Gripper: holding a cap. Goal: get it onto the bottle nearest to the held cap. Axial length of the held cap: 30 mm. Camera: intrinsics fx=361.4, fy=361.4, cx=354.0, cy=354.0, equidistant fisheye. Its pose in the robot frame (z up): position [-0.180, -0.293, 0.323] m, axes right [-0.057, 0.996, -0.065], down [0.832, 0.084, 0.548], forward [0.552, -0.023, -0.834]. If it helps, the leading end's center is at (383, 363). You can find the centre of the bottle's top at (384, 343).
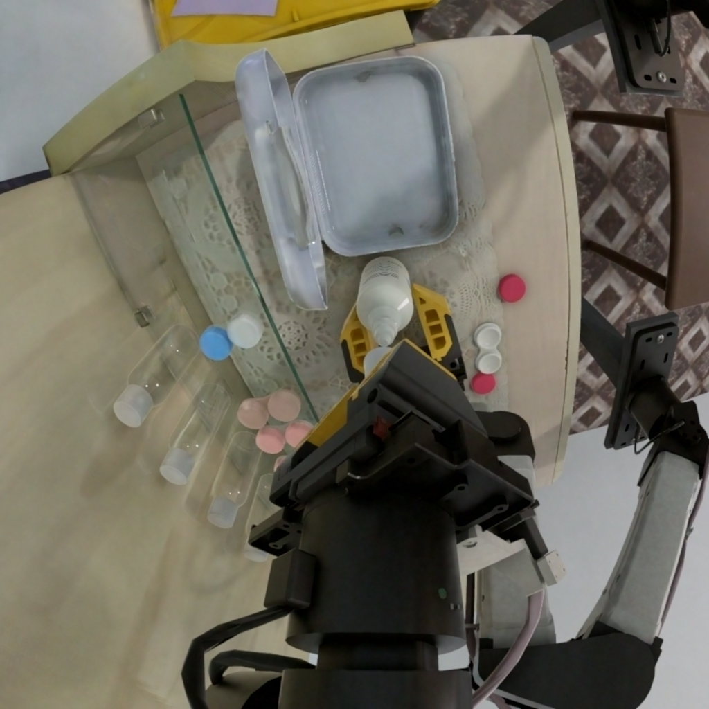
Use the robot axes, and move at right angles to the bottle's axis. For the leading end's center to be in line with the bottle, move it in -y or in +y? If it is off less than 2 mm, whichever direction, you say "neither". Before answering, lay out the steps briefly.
Move right ≈ 0.4 mm, along [-0.11, 0.99, 0.00]
Move away from the camera ≈ -2.5 mm, along [0.99, 0.11, 0.00]
y: 0.4 × 0.99 + -2.5 × 0.11 = 0.1 mm
Final answer: neither
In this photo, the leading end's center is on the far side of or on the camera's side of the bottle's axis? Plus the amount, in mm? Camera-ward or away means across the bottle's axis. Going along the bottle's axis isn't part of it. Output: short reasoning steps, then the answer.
Leading end at (383, 363), bottle at (384, 343)
Gap along the axis ≈ 19.4 mm
Pushed straight on, it lands at (383, 346)
Its miss has a component of 3.3 px away from the camera
Scale that way ≈ 1.29 px/mm
Offset = 3.3 / 1.29 = 2.6 mm
Final answer: 2.6 mm to the far side
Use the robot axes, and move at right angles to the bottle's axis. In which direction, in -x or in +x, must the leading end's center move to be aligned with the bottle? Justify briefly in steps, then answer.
Move right ≈ 0.4 mm, along [-0.11, 0.99, 0.00]
Move away from the camera ≈ -2.5 mm, along [0.99, 0.11, 0.00]
x: 0.4 × -0.11 + -2.5 × 0.99 = -2.5 mm
Final answer: -x
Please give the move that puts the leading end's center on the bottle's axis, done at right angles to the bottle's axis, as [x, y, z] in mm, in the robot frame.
[-2.6, 0.1, 0.0]
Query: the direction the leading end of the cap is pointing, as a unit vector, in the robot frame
[-0.01, -0.01, -1.00]
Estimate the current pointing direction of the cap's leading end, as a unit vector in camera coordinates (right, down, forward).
[0.05, -0.55, 0.83]
